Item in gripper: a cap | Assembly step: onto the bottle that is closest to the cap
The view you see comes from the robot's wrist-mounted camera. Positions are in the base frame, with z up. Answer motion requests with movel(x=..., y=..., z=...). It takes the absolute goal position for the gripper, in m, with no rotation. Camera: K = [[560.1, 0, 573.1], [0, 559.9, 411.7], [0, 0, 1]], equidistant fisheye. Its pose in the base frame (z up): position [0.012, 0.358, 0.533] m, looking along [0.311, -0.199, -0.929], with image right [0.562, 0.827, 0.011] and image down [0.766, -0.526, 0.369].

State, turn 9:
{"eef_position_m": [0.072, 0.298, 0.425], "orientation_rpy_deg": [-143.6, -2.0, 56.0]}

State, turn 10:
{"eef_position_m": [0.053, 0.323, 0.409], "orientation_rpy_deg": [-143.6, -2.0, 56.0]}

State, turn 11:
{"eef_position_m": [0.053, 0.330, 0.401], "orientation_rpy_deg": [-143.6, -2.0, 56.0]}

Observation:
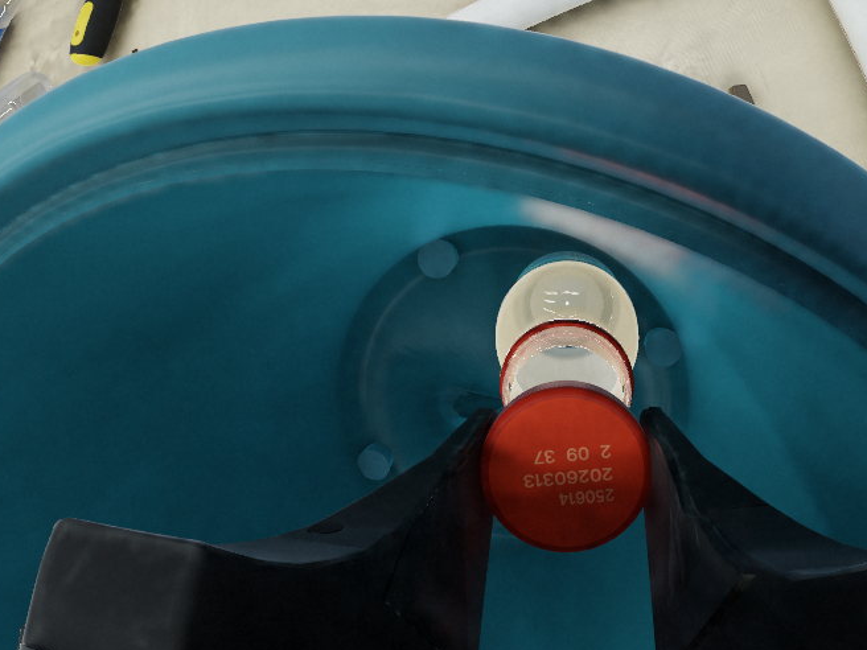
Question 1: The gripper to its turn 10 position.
movel(x=0.053, y=0.323, z=0.409)

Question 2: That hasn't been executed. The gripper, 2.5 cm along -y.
movel(x=0.053, y=0.305, z=0.401)

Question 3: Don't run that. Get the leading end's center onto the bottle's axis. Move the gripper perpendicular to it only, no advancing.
movel(x=0.048, y=0.333, z=0.401)
